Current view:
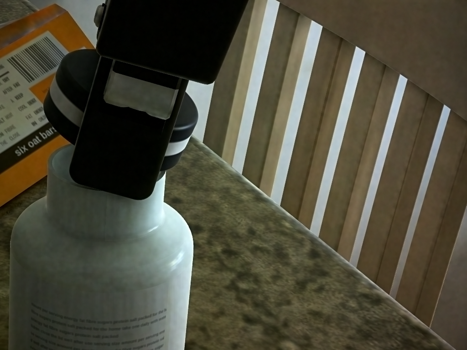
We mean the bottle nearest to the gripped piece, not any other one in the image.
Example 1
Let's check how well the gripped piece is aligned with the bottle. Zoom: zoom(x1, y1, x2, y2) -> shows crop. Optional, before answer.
zoom(0, 30, 250, 280)
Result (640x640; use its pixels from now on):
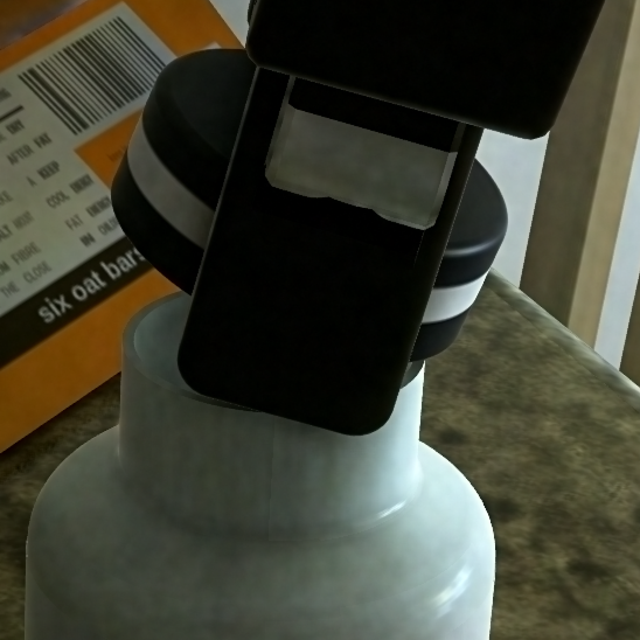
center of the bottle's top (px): [274, 344]
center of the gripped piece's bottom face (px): [286, 257]
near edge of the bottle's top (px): [270, 413]
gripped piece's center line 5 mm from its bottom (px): [304, 218]
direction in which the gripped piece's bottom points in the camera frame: [-0.42, 0.81, 0.41]
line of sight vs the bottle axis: 64°
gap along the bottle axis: 7 mm
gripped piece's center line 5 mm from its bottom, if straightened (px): [289, 214]
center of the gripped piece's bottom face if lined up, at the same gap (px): [277, 286]

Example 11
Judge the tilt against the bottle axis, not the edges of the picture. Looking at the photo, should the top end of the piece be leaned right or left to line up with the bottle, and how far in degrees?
Left, 19°

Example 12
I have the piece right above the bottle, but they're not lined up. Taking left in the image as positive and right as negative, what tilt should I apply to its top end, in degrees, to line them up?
19°

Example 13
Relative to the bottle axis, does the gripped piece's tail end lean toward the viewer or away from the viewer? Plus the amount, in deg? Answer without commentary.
toward, 2°

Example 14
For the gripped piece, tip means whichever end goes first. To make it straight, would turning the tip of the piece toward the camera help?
Yes

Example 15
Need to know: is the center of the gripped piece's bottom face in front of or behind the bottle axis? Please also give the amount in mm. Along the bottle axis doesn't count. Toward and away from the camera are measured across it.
behind, 7 mm
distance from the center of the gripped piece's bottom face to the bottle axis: 7 mm
